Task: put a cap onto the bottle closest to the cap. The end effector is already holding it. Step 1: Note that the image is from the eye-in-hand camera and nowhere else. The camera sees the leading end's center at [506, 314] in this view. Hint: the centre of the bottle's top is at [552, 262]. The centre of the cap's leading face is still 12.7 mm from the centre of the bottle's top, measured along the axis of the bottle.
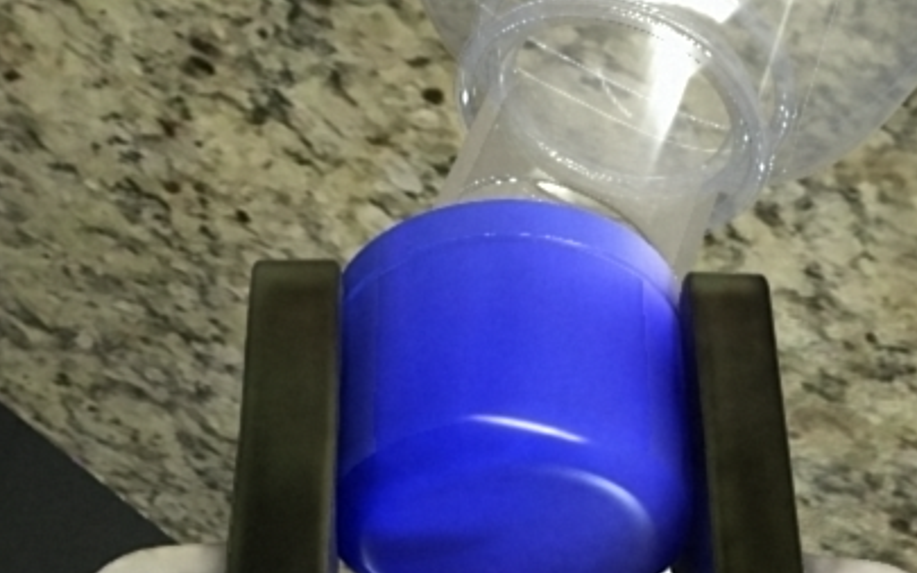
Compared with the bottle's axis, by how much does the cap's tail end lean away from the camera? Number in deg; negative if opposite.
-5
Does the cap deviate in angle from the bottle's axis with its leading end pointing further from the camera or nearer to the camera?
Further
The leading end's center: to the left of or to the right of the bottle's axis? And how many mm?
2 mm left
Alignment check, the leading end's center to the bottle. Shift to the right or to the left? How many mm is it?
2 mm right
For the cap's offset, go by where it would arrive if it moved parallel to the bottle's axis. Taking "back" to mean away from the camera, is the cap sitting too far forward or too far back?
too far forward
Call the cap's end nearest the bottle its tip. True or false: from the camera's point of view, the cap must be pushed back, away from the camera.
True
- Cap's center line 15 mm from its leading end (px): [508, 457]
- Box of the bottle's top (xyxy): [430, 166, 680, 351]
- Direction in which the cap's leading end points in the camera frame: [0.01, -0.71, 0.71]
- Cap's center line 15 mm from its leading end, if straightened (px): [449, 449]
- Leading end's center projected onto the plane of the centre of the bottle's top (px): [549, 212]
